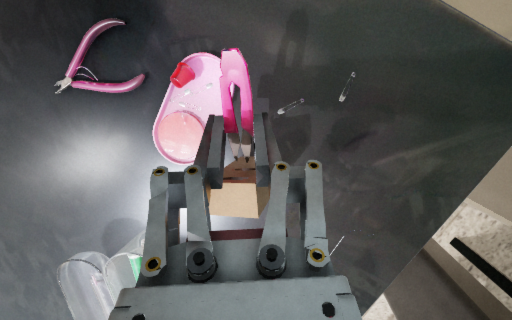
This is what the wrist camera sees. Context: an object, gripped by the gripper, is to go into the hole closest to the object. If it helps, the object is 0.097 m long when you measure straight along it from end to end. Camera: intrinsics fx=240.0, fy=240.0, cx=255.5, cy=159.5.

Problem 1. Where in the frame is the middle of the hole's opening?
(245, 169)
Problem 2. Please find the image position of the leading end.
(242, 163)
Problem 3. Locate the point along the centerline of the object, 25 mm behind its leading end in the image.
(240, 140)
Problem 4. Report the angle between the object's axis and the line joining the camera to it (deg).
50
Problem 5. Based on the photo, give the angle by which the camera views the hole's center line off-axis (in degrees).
74
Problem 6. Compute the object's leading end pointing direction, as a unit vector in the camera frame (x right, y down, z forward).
[0.03, 0.77, 0.64]
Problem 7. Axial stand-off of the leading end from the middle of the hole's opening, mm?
5.5 mm
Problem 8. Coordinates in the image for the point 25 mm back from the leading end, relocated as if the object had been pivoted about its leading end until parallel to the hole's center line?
(239, 135)
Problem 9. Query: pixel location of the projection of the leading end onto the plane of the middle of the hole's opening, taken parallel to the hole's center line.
(242, 169)
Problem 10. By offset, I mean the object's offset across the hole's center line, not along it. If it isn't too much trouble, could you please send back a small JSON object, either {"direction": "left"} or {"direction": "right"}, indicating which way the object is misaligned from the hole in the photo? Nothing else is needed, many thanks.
{"direction": "left"}
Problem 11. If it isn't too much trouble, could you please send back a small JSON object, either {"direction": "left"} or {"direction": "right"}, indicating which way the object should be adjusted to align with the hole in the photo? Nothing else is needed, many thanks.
{"direction": "right"}
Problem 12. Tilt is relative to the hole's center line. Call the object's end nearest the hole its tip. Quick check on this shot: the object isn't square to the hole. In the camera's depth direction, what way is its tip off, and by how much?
Away from the camera, 26°
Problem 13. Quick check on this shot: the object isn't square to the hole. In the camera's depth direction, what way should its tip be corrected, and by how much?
Toward the camera, 26°
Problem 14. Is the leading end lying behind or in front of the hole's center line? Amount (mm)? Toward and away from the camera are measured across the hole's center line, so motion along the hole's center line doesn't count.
Hard to tell from this view: somewhere between 10.0 mm in front and 5.0 mm behind. A closer look or another angle would help.
